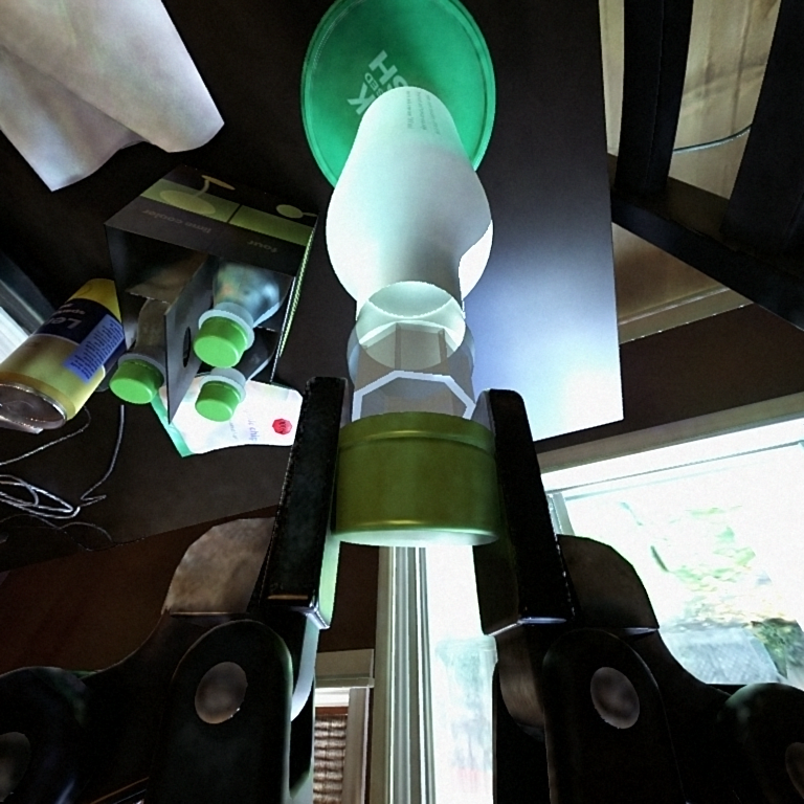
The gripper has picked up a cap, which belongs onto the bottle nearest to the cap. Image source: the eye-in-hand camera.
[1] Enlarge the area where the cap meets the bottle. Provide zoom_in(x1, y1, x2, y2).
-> zoom_in(240, 280, 540, 580)
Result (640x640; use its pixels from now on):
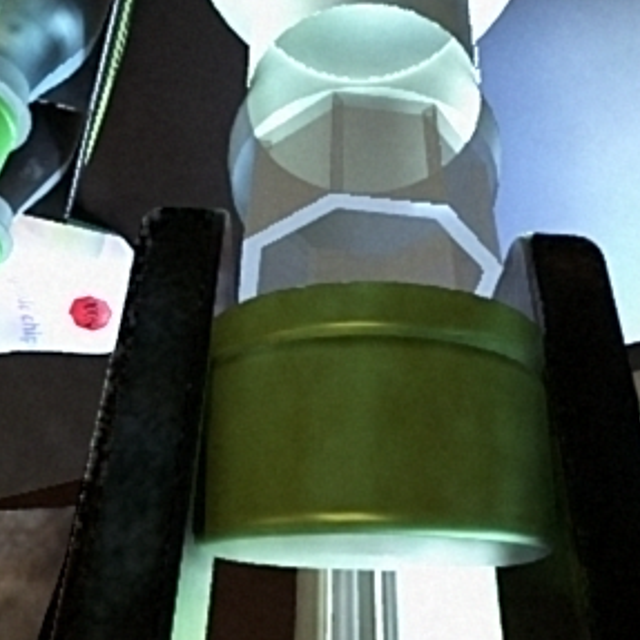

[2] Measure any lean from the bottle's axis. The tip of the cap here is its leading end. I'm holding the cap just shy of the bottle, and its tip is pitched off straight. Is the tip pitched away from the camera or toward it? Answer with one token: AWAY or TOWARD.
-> TOWARD

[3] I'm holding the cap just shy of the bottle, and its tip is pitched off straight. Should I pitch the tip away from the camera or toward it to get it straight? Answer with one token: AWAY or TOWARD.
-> AWAY

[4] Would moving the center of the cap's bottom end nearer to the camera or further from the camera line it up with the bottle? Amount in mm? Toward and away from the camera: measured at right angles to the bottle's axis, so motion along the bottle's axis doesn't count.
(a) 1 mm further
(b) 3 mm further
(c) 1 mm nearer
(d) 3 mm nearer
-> d

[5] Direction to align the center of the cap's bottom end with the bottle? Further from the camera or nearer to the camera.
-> nearer
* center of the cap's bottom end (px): (371, 348)
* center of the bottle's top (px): (366, 289)
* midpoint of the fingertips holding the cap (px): (367, 280)
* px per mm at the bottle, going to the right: 12.1
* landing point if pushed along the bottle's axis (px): (370, 310)
